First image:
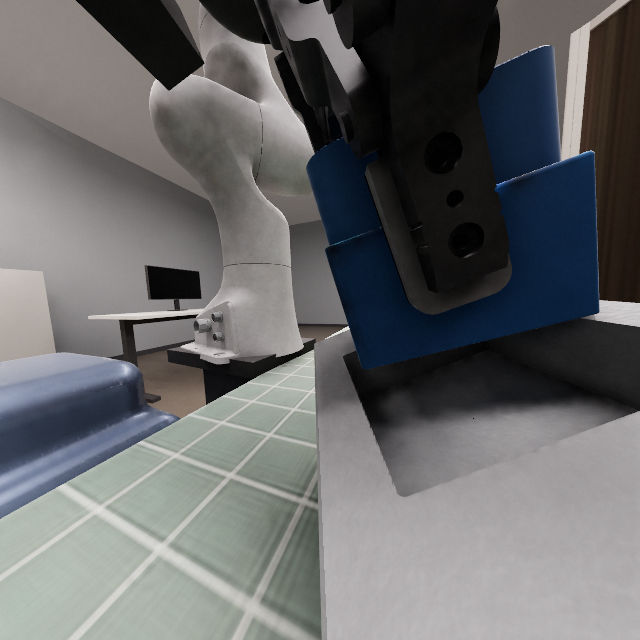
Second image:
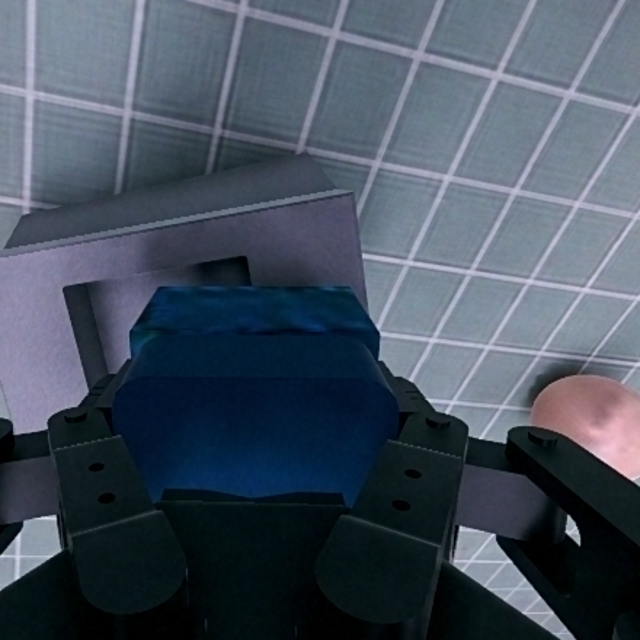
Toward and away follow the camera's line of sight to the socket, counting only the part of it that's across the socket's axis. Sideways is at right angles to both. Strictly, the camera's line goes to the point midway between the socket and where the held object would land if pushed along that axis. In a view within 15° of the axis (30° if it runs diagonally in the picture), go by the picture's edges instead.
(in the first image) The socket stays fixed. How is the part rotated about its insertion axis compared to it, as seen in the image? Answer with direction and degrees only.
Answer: clockwise 9 degrees
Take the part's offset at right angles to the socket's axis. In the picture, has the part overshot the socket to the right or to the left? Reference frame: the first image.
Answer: It has overshot to the left.
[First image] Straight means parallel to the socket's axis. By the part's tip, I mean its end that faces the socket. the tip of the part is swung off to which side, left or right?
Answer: left
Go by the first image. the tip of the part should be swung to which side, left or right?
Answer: right
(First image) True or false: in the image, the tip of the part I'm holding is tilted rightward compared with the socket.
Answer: False
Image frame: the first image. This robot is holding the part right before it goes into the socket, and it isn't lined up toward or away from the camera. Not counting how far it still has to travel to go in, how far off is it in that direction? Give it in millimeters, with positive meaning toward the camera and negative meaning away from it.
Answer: -28.2 mm
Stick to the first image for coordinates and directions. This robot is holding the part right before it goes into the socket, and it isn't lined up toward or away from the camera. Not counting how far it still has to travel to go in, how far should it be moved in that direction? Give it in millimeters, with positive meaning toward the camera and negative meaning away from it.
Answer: +28.2 mm
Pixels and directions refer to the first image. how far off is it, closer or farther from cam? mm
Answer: farther, 28.2 mm
